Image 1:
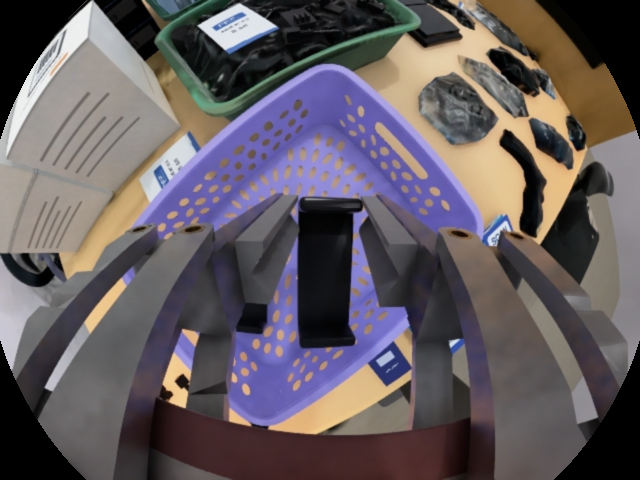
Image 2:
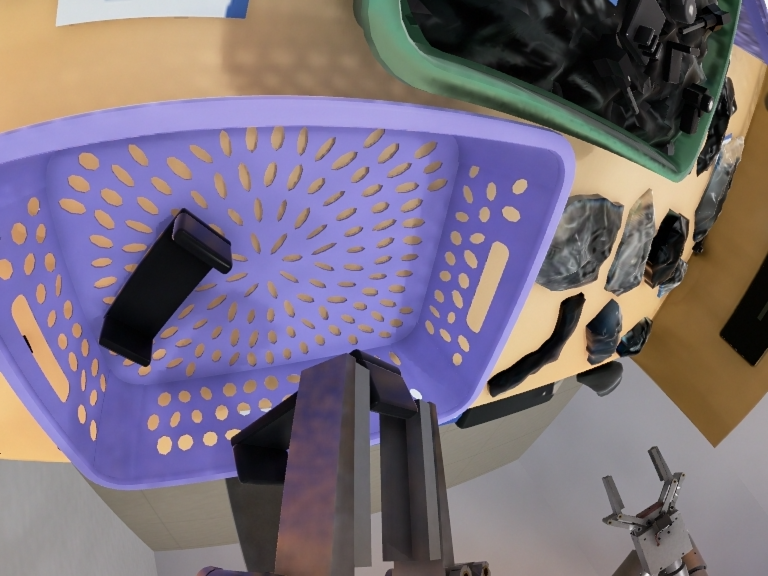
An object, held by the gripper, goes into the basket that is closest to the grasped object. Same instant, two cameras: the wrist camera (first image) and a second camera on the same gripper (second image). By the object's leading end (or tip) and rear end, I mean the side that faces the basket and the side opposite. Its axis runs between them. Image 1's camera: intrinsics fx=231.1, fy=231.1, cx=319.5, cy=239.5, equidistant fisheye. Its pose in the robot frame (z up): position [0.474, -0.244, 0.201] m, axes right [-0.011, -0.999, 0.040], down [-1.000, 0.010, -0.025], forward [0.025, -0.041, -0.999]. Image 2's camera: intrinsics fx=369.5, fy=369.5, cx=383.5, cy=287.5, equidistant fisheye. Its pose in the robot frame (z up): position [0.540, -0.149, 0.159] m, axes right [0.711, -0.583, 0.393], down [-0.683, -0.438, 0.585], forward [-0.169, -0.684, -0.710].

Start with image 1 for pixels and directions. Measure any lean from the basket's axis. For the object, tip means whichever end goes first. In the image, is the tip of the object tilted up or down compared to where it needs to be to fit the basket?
up
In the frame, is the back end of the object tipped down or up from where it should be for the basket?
down
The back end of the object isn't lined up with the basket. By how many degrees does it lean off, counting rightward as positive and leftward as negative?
+5°
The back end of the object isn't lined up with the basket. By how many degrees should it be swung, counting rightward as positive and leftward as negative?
-5°
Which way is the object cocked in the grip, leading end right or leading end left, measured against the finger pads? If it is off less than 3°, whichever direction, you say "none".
left
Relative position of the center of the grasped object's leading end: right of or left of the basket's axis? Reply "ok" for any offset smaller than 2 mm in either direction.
right
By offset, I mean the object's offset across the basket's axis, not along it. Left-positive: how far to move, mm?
19.5 mm
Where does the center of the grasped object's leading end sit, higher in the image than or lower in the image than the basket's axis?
lower
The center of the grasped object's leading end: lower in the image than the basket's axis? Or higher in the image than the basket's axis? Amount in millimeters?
lower, 13.3 mm
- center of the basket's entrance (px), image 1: (290,245)
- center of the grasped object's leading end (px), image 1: (324,269)
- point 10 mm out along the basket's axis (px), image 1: (288,245)
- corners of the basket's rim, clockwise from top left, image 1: (116,258), (331,63), (484,228), (261,426)
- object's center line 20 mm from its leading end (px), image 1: (330,278)
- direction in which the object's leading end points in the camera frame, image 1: [-0.12, -0.09, 0.99]
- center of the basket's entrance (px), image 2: (289,358)
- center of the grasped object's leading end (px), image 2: (309,406)
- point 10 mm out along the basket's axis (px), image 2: (296,377)
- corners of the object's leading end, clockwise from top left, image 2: (227,438), (355,345), (399,366), (277,446)
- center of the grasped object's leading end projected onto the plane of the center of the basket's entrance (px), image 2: (304,392)
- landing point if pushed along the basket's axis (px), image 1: (323,267)
